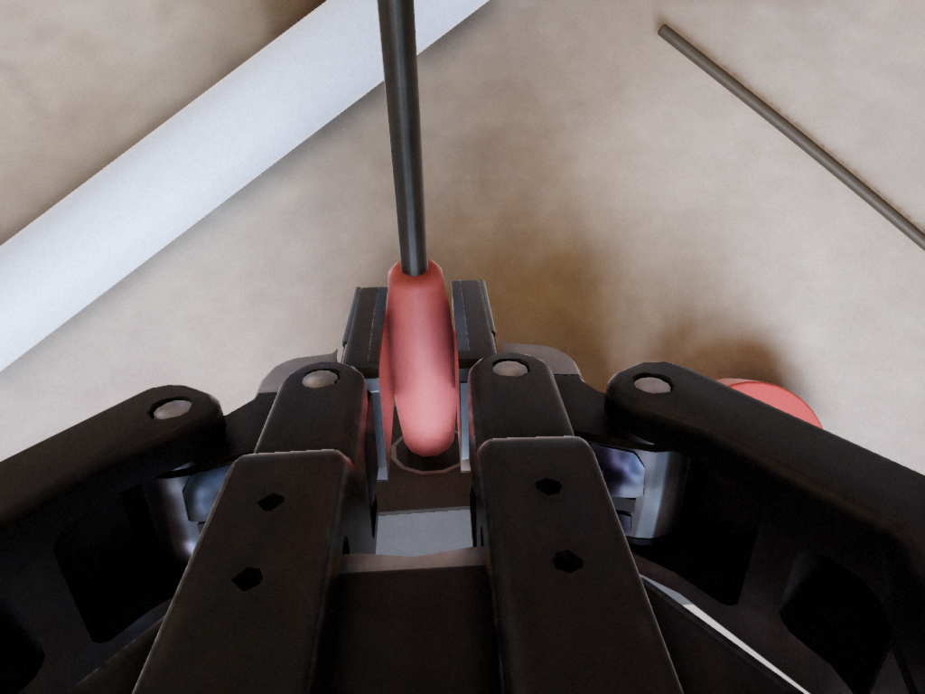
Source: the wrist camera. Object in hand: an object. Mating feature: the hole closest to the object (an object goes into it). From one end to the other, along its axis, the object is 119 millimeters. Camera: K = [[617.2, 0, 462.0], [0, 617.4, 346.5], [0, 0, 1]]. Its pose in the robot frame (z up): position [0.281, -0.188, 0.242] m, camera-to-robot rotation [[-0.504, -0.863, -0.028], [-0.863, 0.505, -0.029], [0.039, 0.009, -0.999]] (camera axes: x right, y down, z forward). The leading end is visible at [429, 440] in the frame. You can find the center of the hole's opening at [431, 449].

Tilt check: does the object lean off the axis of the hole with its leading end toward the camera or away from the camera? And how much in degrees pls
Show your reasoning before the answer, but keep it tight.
If it were straight, the object would be seen about 57° from end-on
It's seen about 37° from end-on
Its tail end leans 57 - 37 = 20° toward the camera, so its leading end points away from the camera
So: away, 20°

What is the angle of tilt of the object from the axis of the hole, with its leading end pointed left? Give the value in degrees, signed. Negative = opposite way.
-1

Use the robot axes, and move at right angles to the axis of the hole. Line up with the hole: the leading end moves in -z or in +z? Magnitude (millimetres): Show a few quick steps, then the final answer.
Move right ≈ 0.4 mm, along [-0.46, -0.89, -0.02]
Move away from the camera ≈ 0.6 mm, along [0.37, -0.17, -0.91]
z: 0.4 × -0.02 + 0.6 × -0.91 = -0.6 mm
So: -z, 0.6 mm

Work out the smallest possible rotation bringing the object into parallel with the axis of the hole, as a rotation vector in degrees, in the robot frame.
[9, 17, 0]

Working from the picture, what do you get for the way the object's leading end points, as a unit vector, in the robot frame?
[-0.64, 0.33, -0.69]

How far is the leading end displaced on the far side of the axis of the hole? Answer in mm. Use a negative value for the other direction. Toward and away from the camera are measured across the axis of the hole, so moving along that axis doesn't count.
-0.6

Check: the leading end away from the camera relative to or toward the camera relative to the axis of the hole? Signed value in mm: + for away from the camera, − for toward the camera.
-0.6

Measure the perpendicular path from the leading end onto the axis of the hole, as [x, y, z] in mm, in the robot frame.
[0.1, -0.4, -0.6]

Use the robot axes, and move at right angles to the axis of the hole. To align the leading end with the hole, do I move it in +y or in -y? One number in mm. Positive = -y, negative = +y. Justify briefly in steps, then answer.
Move right ≈ 0.4 mm, along [-0.46, -0.89, -0.02]
Move away from the camera ≈ 0.6 mm, along [0.37, -0.17, -0.91]
y: 0.4 × -0.89 + 0.6 × -0.17 = -0.5 mm
So: +0.5
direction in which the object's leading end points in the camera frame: [0.01, 0.72, 0.70]
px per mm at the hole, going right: 4.2
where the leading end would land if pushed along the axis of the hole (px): [430, 450]
